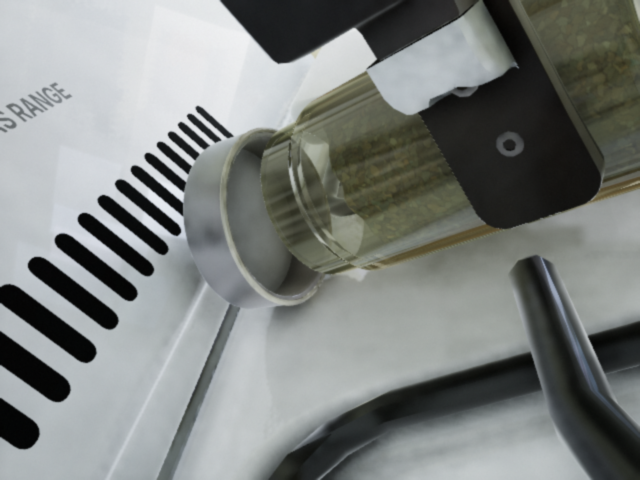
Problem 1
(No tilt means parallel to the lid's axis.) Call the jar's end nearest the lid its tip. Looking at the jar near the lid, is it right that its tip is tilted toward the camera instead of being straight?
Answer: No

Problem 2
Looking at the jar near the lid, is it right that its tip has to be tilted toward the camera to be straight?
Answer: Yes

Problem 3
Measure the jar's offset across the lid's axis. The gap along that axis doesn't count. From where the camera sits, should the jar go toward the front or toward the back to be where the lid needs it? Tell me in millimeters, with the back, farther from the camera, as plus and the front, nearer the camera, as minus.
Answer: -7.5 mm

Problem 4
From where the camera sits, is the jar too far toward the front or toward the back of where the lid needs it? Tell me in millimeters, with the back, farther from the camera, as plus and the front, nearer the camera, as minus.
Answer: +7.5 mm

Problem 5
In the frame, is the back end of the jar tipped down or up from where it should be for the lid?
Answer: up

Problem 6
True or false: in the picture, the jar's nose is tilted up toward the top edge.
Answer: False

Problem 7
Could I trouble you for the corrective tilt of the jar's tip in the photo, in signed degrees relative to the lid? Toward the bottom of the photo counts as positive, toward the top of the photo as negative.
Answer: -8°

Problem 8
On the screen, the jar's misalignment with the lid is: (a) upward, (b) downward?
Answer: (a) upward

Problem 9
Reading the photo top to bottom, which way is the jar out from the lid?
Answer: Toward the top

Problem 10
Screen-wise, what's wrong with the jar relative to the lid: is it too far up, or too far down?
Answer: It's too far up on the screen.
